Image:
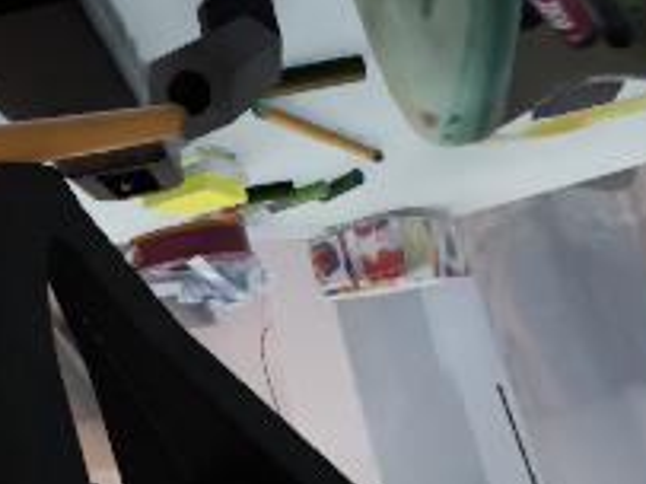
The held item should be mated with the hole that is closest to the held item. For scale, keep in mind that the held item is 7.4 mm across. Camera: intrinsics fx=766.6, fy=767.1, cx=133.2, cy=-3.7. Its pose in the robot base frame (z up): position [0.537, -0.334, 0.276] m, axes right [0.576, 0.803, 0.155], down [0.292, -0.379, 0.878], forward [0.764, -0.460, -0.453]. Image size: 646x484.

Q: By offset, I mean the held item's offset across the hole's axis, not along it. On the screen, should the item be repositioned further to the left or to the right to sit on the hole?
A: It should be repositioned further to the left.

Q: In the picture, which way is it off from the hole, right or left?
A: right

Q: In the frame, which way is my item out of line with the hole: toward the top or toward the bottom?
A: bottom

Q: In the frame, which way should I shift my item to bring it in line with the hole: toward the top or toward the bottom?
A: top

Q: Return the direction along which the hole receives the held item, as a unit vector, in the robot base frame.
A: [0.89, 0.00, -0.45]

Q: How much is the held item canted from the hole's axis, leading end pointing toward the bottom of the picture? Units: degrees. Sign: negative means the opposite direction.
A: 10

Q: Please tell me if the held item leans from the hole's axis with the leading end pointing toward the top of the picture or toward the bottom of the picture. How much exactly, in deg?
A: Down, 10°

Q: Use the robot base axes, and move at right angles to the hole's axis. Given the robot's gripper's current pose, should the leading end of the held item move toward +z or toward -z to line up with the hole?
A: -z

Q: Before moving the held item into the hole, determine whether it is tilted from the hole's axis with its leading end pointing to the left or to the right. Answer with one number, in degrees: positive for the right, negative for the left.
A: 8

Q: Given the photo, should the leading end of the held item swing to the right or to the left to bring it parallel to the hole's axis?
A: Left

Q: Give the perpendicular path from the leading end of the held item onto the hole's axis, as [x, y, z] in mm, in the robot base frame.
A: [-1.7, 0.0, -3.3]

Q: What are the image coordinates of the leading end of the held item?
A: (177, 120)

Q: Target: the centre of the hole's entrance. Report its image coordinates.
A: (188, 93)

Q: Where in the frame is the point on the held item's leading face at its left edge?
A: (162, 117)

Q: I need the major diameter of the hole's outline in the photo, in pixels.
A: 49 px

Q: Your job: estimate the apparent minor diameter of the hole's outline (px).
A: 43 px

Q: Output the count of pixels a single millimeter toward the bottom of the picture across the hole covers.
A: 4.1

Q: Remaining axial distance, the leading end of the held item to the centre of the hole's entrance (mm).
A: 11 mm

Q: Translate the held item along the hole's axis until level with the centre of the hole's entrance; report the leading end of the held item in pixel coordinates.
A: (194, 107)

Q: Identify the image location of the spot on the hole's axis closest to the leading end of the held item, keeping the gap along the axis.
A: (170, 104)

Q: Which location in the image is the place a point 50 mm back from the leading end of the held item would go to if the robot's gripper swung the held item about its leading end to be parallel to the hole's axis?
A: (59, 203)
